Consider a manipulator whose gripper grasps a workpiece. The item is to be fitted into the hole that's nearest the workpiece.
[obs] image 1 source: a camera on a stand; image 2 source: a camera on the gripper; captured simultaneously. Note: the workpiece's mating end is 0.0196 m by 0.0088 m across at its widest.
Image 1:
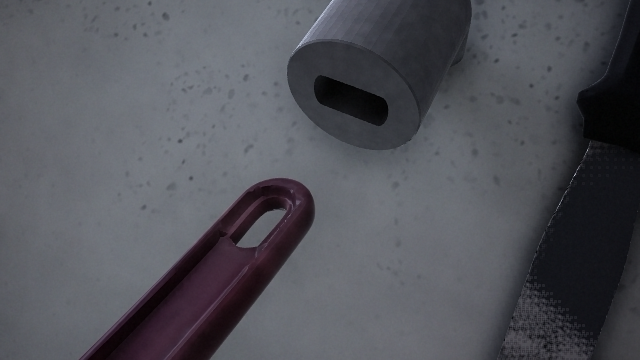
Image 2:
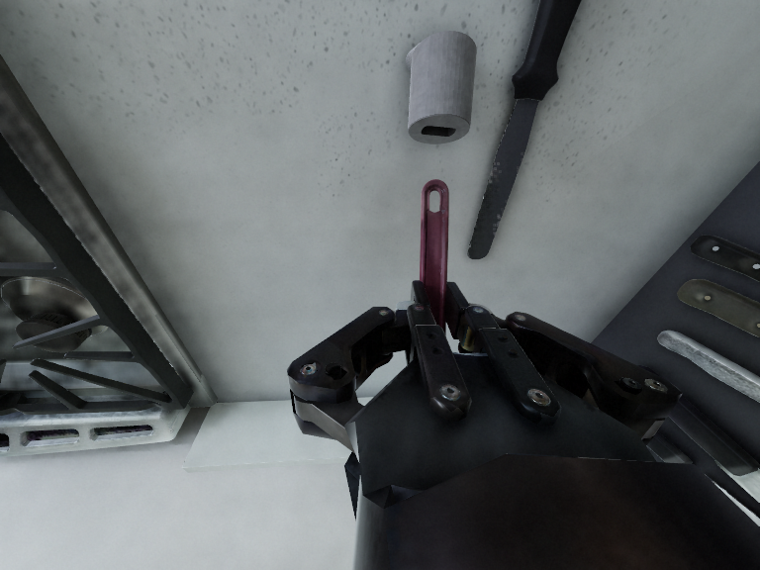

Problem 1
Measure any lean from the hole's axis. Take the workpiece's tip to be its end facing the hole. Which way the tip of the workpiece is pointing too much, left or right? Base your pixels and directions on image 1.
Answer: It points too much to the right.
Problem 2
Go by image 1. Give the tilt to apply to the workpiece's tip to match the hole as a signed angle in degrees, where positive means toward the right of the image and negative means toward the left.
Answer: -7°
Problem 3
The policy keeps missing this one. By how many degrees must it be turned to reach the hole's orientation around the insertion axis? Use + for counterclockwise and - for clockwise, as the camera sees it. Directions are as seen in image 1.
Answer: -13°
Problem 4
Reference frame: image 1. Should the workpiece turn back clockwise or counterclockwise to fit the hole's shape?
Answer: clockwise
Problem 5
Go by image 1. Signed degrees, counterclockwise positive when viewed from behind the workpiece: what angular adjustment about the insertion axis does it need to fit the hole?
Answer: -13
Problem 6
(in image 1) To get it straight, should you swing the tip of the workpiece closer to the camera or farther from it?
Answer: closer
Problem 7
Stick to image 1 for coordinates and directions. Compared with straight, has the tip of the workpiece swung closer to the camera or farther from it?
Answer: farther
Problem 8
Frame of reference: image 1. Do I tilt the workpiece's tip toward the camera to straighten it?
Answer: Yes.
